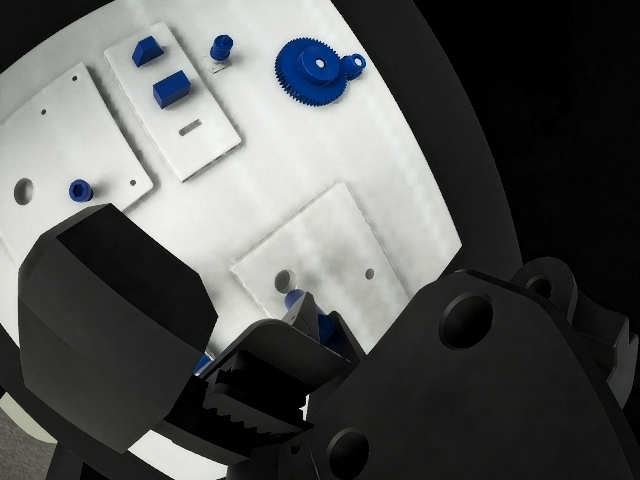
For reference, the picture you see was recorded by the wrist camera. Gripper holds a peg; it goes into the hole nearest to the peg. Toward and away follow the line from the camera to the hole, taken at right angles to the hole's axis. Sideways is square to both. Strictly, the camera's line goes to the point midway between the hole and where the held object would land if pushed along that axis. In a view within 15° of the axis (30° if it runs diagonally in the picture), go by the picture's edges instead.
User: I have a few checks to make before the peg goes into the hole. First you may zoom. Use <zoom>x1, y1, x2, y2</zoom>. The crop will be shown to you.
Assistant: <zoom>240, 240, 340, 340</zoom>
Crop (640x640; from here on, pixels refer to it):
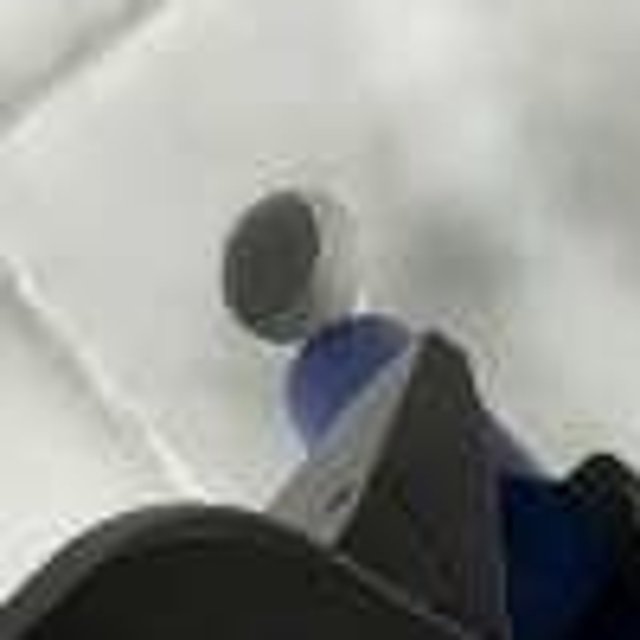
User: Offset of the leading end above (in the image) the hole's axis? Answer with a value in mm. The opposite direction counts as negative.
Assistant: -8.4
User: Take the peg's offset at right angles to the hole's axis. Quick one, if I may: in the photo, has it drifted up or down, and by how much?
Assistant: Down, 8.4 mm
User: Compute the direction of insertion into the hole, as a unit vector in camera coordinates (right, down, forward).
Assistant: [-0.48, -0.04, 0.88]
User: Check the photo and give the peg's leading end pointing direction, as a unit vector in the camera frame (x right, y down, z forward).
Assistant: [-0.29, -0.09, 0.95]
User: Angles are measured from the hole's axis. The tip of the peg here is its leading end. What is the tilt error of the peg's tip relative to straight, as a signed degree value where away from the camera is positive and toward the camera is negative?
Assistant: +9°
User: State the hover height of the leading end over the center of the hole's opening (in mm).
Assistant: 18.3
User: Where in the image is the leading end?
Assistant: (362, 391)
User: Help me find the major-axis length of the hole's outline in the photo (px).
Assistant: 154
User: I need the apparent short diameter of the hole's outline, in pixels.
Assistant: 141
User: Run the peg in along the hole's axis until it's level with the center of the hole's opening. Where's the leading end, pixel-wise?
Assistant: (293, 352)
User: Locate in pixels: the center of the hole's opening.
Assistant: (296, 267)
